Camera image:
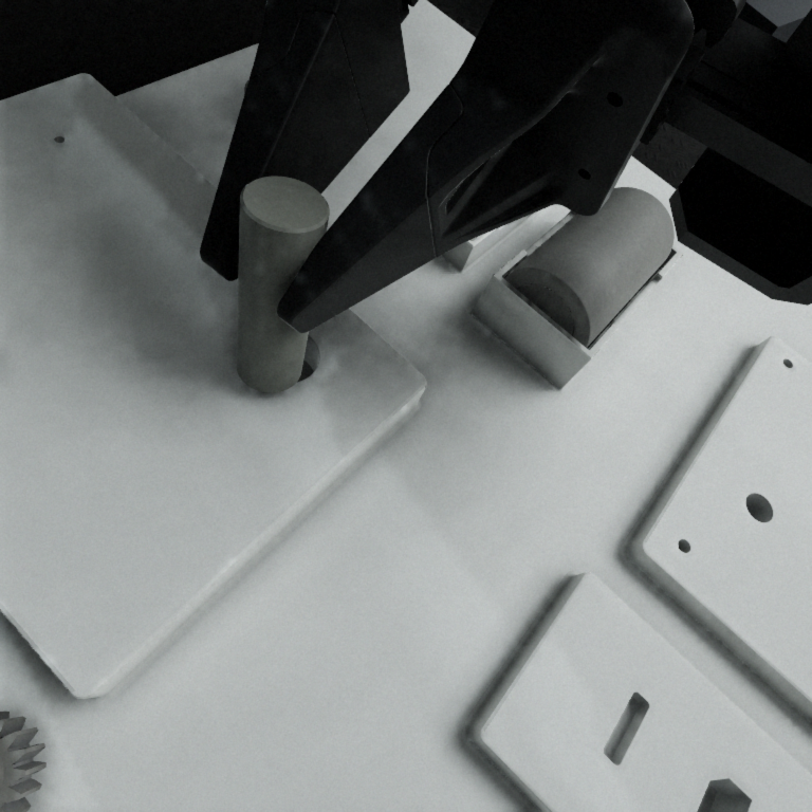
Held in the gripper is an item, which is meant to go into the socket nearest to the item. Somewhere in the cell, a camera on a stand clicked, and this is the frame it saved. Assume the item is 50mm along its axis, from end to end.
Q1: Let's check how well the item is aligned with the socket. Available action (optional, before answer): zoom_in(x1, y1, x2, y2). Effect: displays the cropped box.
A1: zoom_in(120, 120, 460, 460)
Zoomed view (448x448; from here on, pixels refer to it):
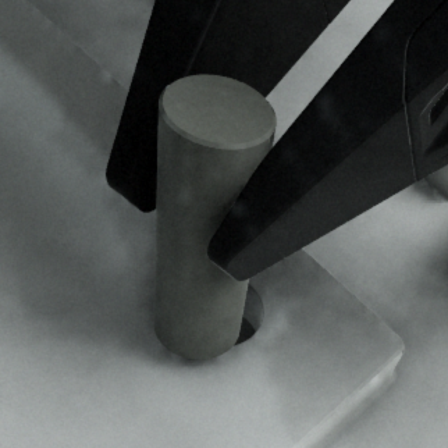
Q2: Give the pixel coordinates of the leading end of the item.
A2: [197, 327]
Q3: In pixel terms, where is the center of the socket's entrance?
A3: [221, 309]
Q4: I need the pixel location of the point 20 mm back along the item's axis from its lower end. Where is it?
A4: [204, 255]
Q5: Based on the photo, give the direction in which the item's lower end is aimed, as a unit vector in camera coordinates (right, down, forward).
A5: [-0.26, 0.56, 0.79]
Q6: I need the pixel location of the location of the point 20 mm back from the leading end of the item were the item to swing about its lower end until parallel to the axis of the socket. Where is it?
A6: [197, 268]
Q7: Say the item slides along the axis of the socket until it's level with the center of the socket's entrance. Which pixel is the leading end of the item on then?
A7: [197, 334]
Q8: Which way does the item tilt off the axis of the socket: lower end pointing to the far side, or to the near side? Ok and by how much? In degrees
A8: Near side, 8°
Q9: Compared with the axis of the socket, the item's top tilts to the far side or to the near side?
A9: Far side
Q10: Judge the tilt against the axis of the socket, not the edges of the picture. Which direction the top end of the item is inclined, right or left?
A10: It is inclined to the right.
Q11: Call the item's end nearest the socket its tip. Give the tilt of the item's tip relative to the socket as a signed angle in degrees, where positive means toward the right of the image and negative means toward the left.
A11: -3°
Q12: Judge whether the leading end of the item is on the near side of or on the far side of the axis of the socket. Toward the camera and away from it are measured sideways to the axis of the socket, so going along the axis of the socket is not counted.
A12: Near side
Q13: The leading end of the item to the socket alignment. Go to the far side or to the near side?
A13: Far side
